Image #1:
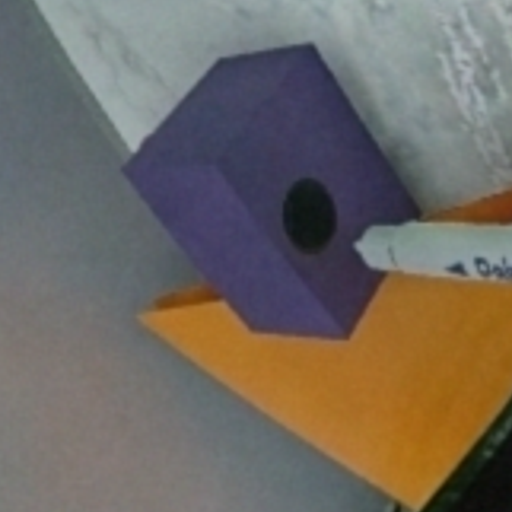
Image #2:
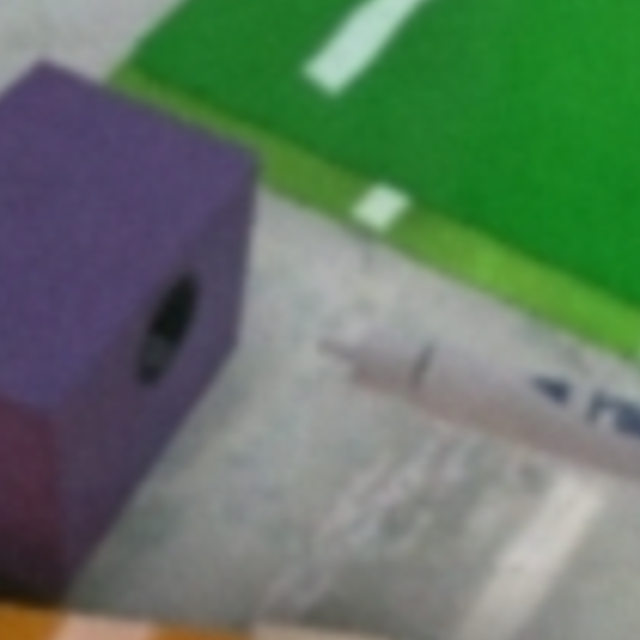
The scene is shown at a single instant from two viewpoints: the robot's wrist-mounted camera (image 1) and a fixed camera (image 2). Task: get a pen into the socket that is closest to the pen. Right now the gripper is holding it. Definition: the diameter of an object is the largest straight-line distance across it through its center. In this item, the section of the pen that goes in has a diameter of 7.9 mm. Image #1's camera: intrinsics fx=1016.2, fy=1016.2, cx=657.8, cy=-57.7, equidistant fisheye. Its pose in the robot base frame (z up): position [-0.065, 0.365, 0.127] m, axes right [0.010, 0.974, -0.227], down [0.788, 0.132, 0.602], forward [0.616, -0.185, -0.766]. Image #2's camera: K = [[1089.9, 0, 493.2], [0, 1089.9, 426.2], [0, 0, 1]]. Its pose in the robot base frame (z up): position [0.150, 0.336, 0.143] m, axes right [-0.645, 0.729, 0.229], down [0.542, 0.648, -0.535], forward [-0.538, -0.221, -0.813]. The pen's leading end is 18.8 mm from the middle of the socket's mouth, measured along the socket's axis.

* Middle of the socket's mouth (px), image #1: (310, 216)
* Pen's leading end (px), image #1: (357, 245)
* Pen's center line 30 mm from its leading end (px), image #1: (475, 253)
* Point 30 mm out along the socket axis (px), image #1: (423, 212)
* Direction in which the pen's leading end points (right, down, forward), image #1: [-0.85, 0.14, 0.51]
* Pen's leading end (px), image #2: (317, 340)
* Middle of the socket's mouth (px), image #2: (169, 329)
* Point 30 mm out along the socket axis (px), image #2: (389, 423)
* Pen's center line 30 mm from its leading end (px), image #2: (556, 415)
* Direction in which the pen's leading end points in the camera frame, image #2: [-0.95, -0.30, 0.06]
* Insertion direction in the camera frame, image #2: [-0.92, -0.39, 0.00]
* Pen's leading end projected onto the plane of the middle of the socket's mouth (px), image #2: (173, 279)
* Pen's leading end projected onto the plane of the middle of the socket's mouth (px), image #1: (289, 245)

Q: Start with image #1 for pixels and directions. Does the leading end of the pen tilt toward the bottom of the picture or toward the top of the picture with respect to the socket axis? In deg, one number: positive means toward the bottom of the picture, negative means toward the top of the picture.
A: -3

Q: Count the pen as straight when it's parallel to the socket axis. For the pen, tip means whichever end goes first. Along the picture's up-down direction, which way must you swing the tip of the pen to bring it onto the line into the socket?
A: Downward

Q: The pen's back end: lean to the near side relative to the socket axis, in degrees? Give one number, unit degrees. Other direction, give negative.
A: 6

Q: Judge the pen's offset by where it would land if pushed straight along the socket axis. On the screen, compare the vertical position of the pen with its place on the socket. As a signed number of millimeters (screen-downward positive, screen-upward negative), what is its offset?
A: +5.8 mm

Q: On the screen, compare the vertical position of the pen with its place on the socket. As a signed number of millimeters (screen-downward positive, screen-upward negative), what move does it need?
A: -5.8 mm

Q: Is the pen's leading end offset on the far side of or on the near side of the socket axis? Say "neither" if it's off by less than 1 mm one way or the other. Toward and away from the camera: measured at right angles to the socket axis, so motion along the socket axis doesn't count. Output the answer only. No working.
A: Near side

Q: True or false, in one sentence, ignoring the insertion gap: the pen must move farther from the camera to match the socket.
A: True, it must move farther from the camera.

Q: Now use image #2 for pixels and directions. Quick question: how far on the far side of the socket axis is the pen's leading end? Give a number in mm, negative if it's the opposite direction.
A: -6.4

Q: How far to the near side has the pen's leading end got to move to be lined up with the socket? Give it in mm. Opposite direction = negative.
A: -6.4
